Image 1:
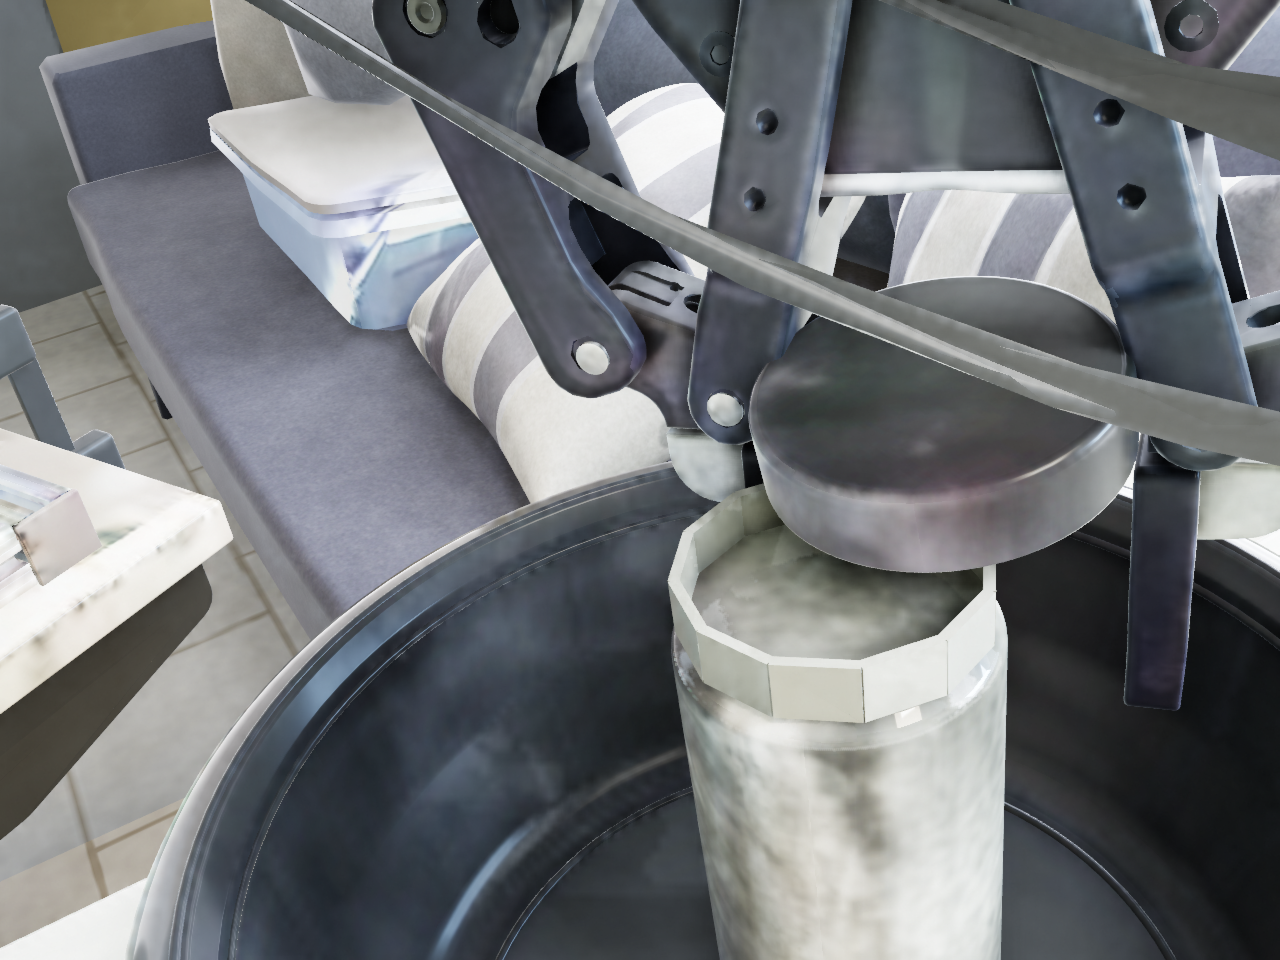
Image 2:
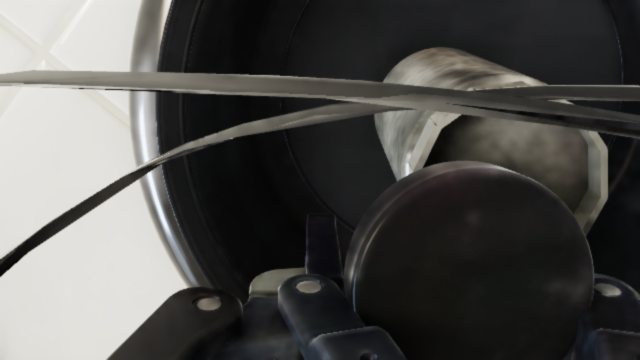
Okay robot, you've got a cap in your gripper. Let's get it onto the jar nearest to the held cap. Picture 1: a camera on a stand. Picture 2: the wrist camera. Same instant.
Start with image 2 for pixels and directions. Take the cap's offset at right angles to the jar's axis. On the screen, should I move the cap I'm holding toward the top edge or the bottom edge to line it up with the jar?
top
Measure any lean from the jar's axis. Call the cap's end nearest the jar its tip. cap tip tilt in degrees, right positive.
-5.3
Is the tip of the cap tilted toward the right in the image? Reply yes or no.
no
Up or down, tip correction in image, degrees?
Up 6.7°
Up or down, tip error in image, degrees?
Down 6.7°
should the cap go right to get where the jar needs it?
yes
